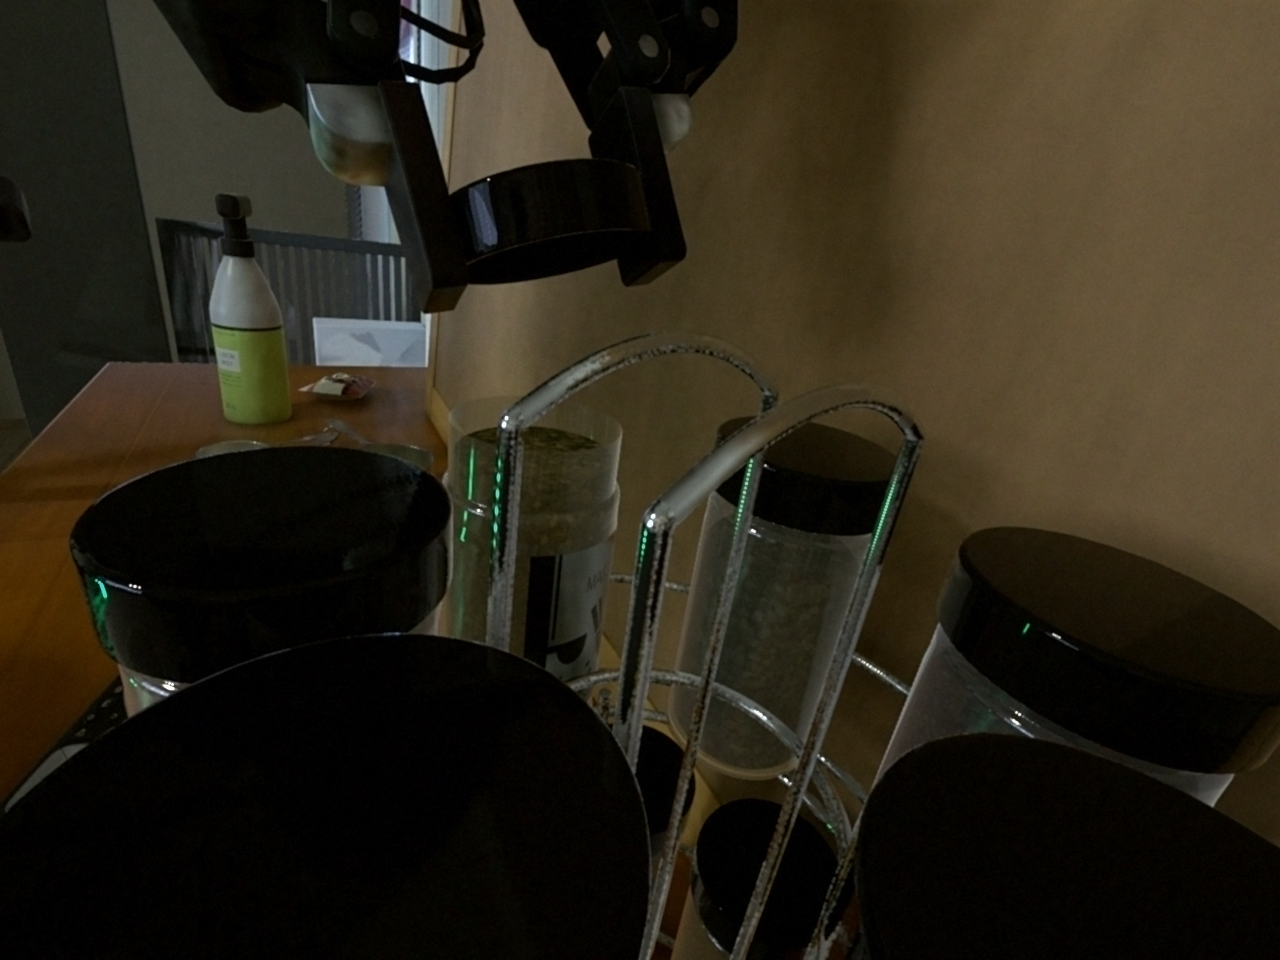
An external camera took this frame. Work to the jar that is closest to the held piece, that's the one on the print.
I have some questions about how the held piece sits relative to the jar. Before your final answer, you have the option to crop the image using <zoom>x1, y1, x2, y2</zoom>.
<zoom>350, 70, 830, 550</zoom>
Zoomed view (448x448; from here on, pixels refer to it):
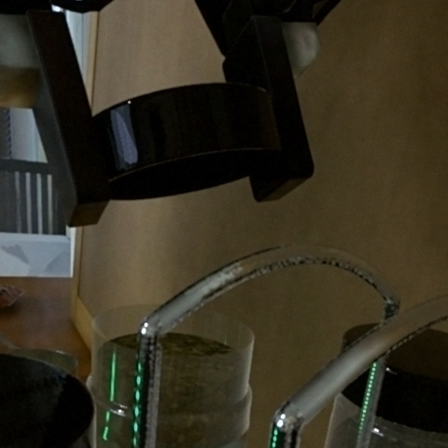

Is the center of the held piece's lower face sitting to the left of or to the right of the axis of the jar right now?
Right

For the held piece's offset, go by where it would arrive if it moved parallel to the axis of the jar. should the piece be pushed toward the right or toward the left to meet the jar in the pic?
toward the left

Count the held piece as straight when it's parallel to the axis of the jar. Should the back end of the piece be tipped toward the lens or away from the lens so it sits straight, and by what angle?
Toward the lens, 14°

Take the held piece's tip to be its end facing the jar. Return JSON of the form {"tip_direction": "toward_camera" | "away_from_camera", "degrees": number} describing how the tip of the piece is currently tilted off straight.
{"tip_direction": "toward_camera", "degrees": 14}

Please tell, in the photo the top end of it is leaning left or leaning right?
left

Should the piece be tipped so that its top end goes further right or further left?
right

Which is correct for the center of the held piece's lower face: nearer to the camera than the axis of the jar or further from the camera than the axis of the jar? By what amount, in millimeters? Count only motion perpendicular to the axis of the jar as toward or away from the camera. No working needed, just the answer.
Further, 7 mm

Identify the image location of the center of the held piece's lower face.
[190, 177]

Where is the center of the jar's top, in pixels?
[173, 356]

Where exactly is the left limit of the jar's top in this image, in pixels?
[97, 350]

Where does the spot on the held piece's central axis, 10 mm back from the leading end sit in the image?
[180, 132]

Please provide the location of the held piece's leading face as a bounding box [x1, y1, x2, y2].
[92, 147, 284, 201]

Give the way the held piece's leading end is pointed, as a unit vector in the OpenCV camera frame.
[0.21, 0.96, 0.20]

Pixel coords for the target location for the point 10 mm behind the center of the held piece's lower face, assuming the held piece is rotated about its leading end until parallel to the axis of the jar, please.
[193, 130]

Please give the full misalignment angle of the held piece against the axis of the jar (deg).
23°
